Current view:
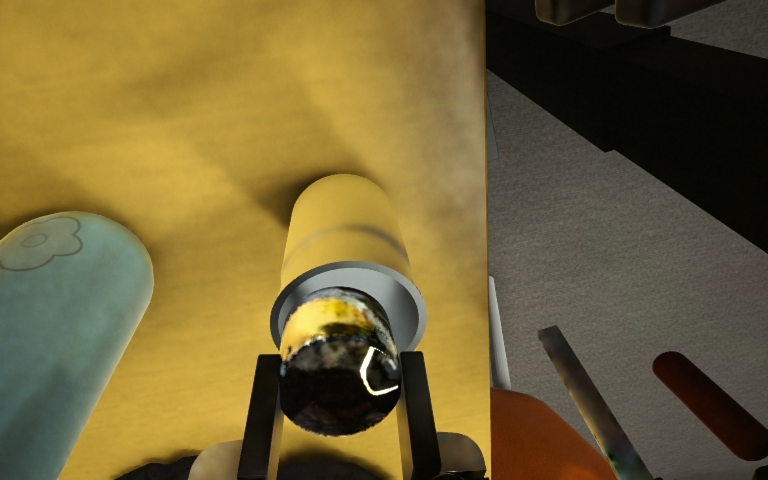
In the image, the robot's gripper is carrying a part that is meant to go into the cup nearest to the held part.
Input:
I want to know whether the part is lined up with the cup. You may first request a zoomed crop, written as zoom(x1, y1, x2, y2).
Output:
zoom(160, 200, 440, 480)
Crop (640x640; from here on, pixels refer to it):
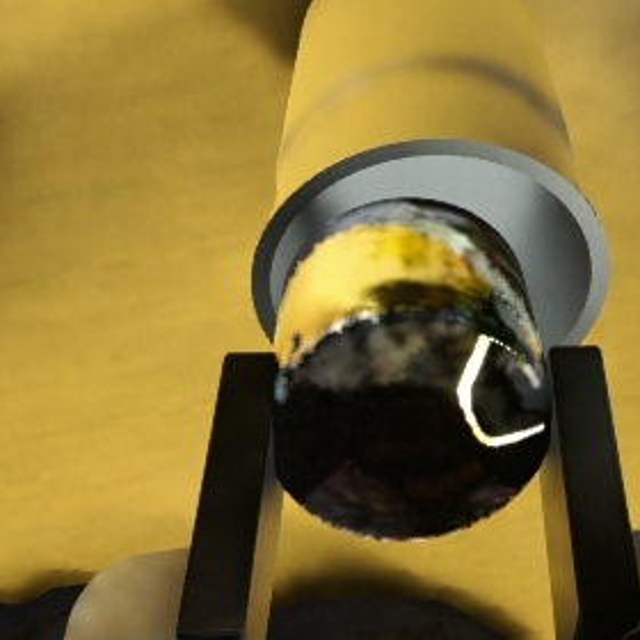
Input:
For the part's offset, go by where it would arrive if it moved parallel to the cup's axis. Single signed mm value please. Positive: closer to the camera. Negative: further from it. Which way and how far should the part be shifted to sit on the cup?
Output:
-3
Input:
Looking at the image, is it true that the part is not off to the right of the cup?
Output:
Yes
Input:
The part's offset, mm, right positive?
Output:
-5 mm
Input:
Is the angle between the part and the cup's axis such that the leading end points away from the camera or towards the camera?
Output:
Away
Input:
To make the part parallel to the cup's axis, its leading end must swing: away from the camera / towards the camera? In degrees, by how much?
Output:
Towards, 9°
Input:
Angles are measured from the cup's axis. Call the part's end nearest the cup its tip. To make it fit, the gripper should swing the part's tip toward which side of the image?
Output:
Right
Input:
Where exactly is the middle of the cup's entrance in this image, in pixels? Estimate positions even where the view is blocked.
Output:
[433, 282]
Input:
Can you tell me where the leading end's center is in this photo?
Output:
[405, 303]
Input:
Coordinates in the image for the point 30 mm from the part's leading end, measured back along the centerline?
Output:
[413, 437]
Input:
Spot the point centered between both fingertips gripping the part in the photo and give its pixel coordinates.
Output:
[412, 387]
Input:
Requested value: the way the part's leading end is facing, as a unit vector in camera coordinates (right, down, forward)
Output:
[-0.13, -0.39, 0.91]
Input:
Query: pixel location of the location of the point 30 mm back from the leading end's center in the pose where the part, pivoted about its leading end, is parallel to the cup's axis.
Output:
[408, 463]
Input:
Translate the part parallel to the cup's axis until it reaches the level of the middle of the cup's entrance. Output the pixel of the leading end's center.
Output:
[404, 269]
